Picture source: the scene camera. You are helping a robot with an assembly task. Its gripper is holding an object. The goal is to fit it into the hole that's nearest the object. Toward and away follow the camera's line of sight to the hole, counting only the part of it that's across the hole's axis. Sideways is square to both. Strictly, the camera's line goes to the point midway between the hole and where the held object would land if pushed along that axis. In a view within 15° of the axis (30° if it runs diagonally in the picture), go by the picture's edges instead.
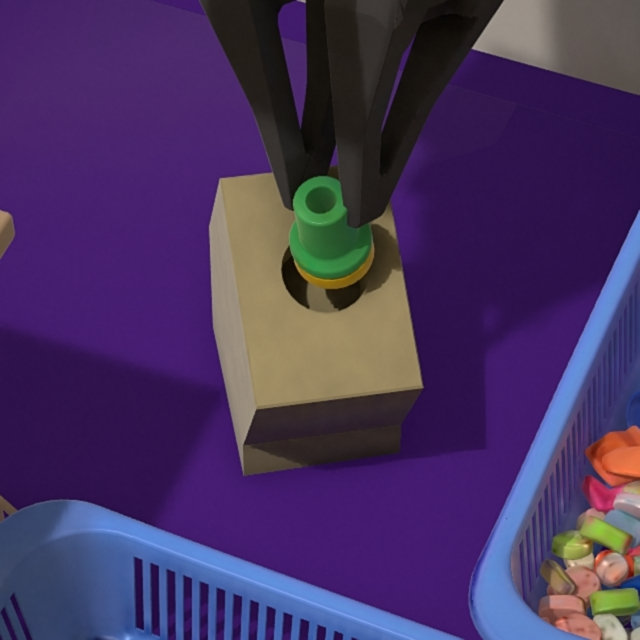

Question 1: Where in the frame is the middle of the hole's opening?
x=325, y=270
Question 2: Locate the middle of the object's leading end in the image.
x=334, y=253
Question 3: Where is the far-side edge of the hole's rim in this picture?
x=340, y=231
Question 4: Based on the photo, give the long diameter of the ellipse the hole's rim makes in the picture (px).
88
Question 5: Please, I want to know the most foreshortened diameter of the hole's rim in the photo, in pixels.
83
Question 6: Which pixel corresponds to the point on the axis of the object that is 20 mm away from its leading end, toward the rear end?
x=325, y=219
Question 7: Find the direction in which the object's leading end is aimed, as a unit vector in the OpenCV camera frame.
[0.12, 0.43, 0.89]
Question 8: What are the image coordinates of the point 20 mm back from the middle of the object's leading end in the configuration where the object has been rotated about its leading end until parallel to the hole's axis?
x=342, y=231
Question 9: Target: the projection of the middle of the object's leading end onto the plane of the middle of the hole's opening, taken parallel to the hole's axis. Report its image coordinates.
x=332, y=258
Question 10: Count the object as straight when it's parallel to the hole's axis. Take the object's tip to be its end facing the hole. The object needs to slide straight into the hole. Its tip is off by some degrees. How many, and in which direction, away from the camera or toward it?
5 degrees, toward the camera.
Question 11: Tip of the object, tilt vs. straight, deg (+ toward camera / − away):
5°
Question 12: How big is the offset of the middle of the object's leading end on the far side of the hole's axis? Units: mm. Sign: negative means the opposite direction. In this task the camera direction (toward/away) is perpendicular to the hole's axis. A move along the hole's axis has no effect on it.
4
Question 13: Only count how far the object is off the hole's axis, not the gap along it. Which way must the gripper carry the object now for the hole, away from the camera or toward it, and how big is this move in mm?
Toward the camera, 4 mm.
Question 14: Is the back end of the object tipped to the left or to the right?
left
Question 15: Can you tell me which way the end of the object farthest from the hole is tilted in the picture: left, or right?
Left
